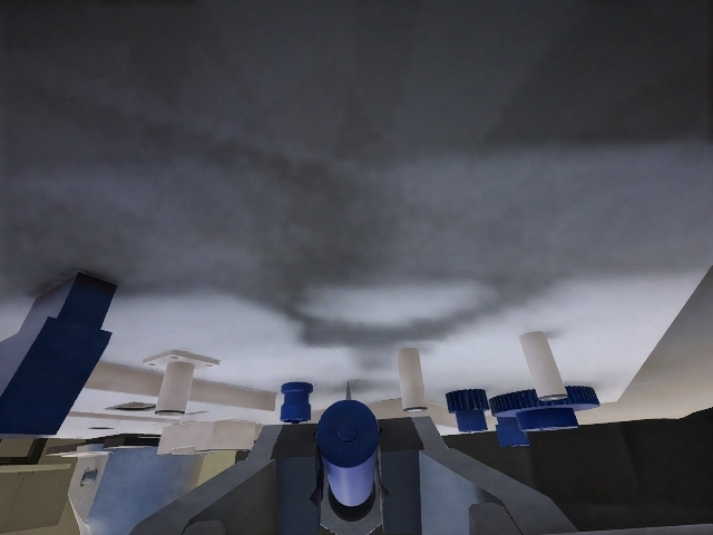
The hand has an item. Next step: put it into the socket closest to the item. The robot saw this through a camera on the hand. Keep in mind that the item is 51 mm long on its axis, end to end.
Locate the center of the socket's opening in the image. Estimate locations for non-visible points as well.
(351, 490)
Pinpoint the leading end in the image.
(352, 479)
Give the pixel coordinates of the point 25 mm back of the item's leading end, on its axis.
(350, 459)
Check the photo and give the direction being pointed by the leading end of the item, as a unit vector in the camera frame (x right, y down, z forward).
[0.01, 0.70, 0.71]
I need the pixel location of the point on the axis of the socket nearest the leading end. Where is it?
(351, 494)
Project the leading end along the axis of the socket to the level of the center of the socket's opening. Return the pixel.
(352, 477)
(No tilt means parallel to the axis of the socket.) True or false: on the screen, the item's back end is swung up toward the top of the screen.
True
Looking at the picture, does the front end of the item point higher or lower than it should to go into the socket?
lower
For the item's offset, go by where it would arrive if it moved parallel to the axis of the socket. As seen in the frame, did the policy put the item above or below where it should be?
Above
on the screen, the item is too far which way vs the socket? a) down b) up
b
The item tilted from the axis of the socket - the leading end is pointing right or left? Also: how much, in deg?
1° right
